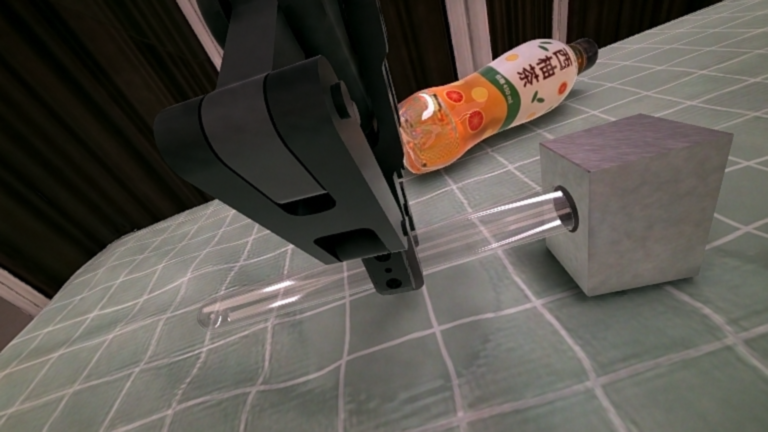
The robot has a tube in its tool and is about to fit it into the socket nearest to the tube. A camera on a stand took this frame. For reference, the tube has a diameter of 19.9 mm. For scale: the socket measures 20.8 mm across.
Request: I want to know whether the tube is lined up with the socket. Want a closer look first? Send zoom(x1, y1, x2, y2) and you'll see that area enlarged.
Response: zoom(390, 50, 650, 310)
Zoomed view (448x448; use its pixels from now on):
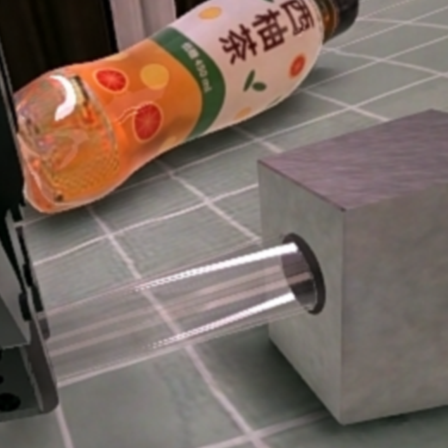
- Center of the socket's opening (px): (301, 273)
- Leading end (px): (295, 270)
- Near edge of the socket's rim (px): (321, 269)
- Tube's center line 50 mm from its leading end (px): (97, 332)
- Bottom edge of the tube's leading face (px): (311, 309)
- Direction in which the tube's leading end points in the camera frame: [0.91, -0.32, -0.25]
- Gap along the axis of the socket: 2.0 mm
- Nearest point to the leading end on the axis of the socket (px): (293, 275)
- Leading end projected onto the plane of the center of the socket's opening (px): (304, 268)
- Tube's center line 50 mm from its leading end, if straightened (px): (93, 321)

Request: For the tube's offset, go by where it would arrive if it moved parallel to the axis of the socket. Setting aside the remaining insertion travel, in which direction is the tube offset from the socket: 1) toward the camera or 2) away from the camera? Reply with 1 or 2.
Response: 1

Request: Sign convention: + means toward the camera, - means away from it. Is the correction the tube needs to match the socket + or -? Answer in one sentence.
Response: The correction is -.

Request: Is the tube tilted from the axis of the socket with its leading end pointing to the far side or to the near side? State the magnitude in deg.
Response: Near side, 5 degrees

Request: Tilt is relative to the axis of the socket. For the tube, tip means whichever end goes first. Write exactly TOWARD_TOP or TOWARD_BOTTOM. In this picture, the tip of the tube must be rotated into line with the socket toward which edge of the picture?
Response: TOWARD_BOTTOM
